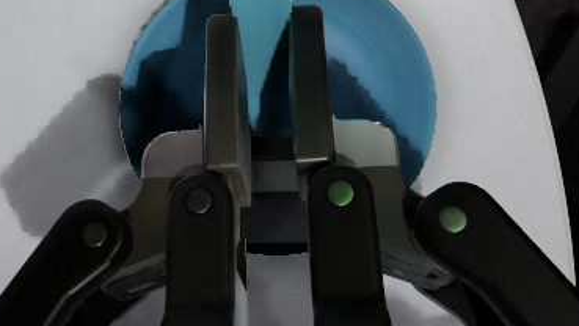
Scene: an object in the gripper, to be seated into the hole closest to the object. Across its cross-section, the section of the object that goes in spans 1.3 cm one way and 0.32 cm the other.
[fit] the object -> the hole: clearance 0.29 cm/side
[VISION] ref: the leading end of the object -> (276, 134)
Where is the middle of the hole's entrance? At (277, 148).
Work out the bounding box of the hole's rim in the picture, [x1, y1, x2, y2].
[243, 134, 310, 162]
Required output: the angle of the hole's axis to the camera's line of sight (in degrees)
36
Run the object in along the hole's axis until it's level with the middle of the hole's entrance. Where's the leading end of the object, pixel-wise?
(279, 156)
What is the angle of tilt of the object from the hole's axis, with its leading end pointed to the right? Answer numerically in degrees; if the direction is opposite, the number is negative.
0
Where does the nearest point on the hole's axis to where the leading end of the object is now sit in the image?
(274, 125)
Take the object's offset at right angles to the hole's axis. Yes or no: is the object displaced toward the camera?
Yes
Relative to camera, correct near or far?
Far
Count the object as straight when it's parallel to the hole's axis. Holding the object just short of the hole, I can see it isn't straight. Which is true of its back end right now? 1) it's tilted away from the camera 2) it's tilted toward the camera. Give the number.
2
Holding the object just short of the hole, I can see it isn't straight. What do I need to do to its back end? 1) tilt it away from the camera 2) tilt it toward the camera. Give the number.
1
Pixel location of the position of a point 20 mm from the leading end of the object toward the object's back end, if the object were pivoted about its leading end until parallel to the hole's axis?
(270, 86)
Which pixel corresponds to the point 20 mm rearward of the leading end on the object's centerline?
(271, 90)
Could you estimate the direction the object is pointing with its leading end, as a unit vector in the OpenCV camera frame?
[0.13, 0.55, 0.82]
